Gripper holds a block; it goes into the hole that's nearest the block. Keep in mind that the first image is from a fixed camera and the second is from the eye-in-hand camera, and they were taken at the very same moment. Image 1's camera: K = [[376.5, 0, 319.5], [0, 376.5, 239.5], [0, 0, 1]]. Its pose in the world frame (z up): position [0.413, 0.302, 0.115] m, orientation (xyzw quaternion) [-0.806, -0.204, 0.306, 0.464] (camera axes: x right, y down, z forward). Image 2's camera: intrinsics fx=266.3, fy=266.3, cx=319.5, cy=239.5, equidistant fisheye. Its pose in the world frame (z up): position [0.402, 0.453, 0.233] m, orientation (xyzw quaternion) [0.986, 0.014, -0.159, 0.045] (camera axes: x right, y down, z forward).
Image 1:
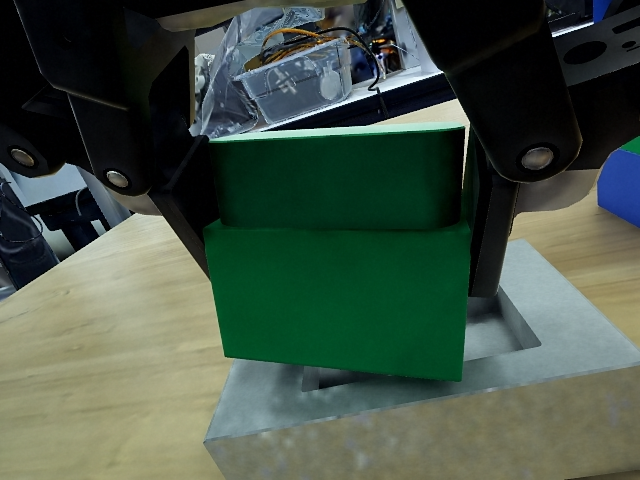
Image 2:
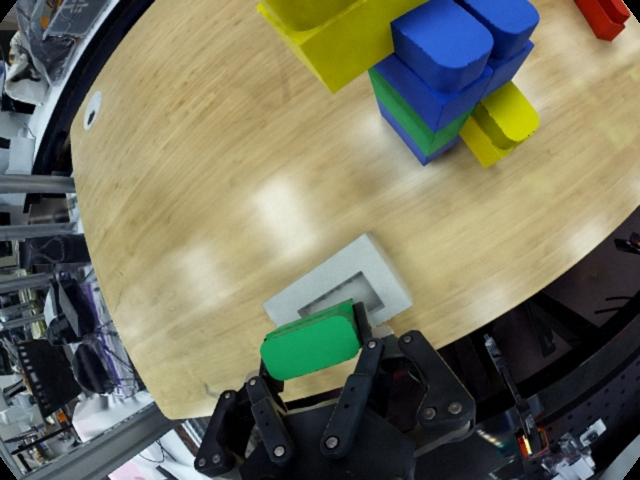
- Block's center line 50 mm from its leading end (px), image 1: (334, 164)
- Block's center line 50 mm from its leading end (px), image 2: (310, 346)
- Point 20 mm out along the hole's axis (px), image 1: (390, 277)
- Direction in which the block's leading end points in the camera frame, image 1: [0.07, 0.94, 0.33]
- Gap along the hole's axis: 9 mm
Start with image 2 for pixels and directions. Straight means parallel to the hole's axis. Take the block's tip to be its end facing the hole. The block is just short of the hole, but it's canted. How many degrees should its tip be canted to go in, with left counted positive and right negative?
-8°
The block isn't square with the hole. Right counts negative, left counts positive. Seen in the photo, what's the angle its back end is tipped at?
-8°
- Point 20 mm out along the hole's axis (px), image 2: (332, 318)
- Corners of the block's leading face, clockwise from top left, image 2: (281, 325), (352, 297), (367, 333), (296, 359)
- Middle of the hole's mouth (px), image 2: (339, 309)
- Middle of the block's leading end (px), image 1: (344, 335)
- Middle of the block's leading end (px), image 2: (323, 330)
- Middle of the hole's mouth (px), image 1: (405, 330)
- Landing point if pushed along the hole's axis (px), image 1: (351, 357)
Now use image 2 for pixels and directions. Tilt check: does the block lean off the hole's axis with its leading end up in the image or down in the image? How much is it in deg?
Down, 12 deg
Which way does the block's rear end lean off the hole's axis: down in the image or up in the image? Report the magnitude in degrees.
Up, 12 deg
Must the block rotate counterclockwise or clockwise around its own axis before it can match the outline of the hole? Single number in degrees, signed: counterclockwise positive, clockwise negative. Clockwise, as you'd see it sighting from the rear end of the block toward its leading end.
+10
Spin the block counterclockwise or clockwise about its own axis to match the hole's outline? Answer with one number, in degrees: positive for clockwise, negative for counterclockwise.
-10
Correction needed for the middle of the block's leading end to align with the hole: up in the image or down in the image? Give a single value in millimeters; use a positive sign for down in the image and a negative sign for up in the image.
-16
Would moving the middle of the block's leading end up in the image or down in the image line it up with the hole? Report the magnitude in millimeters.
Up, 16 mm
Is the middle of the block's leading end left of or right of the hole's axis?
Left
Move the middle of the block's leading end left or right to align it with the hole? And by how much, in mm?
Right, 10 mm
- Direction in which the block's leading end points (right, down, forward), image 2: [0.17, 0.12, 0.98]
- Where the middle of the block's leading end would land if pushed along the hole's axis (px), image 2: (326, 326)
